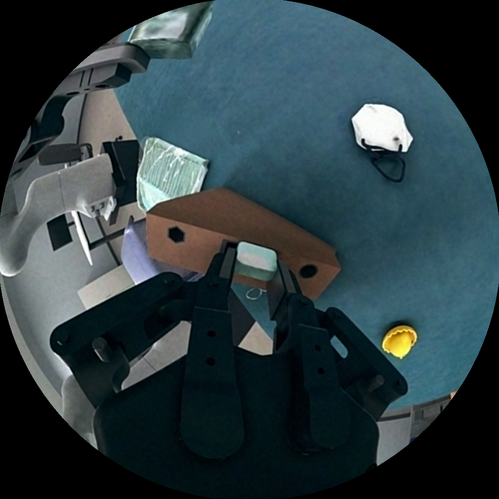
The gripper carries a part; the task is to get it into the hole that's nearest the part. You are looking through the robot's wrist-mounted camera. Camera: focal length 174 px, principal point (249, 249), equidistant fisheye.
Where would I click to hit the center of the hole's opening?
(245, 254)
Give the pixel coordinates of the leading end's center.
(256, 251)
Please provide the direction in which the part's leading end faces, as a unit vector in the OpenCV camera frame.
[0.07, -0.57, 0.82]
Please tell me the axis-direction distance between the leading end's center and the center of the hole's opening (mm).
4
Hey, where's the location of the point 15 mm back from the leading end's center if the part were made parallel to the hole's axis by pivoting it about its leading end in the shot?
(255, 265)
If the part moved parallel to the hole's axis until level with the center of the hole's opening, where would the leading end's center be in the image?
(256, 248)
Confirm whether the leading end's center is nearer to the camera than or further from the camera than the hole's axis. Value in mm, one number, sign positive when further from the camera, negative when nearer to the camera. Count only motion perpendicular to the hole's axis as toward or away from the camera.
-6
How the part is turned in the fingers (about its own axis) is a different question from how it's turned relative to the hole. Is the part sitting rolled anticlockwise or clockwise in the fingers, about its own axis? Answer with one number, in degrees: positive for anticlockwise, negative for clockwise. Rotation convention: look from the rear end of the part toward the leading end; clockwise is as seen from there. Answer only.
-1
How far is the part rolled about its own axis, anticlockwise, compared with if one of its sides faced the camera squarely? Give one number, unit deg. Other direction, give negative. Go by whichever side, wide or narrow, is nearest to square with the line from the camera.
-14
